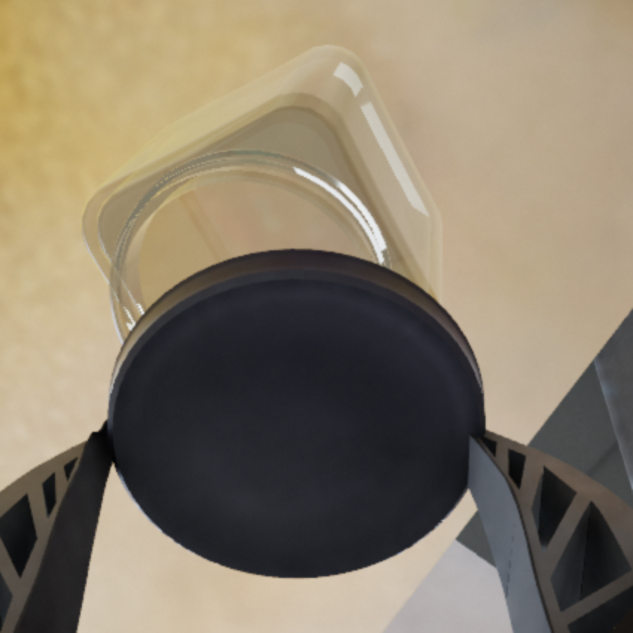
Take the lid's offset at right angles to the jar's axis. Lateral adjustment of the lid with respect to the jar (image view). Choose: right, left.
Left
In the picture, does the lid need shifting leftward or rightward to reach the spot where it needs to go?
It needs shifting leftward.
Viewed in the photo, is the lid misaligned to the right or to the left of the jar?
Right
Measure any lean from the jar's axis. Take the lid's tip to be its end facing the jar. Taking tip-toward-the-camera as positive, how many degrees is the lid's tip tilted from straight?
4 degrees
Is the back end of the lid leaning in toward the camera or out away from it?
away
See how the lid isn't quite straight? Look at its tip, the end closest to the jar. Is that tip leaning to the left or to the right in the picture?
Left
